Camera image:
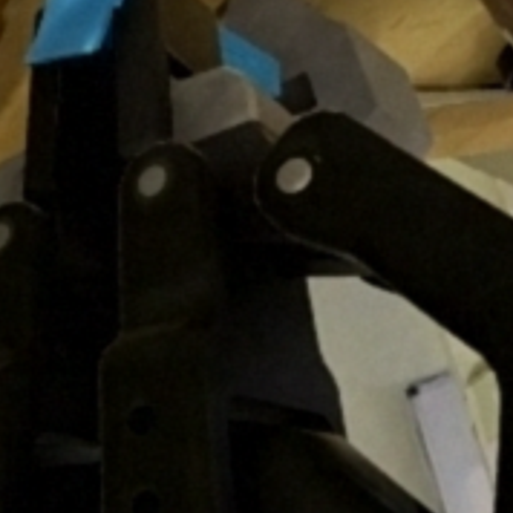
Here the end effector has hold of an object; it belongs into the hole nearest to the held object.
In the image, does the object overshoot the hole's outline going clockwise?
Yes.
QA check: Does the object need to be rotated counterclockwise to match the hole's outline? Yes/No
Yes
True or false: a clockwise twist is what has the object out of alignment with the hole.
True
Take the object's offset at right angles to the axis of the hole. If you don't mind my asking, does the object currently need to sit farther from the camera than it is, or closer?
closer
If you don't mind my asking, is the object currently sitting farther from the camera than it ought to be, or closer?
farther
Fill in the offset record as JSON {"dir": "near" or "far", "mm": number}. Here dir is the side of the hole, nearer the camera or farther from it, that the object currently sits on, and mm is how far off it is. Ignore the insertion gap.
{"dir": "far", "mm": 3}
